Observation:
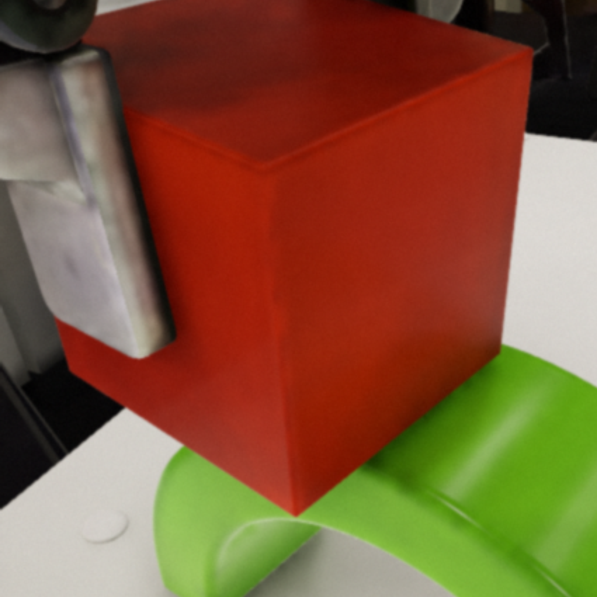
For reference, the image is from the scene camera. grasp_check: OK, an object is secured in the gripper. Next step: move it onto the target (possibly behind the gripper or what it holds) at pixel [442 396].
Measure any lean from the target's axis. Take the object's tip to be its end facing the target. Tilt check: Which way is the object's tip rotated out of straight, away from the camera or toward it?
The tip is rotated 4° away from the camera.
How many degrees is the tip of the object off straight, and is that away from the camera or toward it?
4°, away from the camera
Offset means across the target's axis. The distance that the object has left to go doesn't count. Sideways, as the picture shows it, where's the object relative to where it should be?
Too far left
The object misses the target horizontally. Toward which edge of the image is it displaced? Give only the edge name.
left
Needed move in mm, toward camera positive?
8.3 mm
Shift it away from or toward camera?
Toward
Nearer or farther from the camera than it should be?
farther
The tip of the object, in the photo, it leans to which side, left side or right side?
left
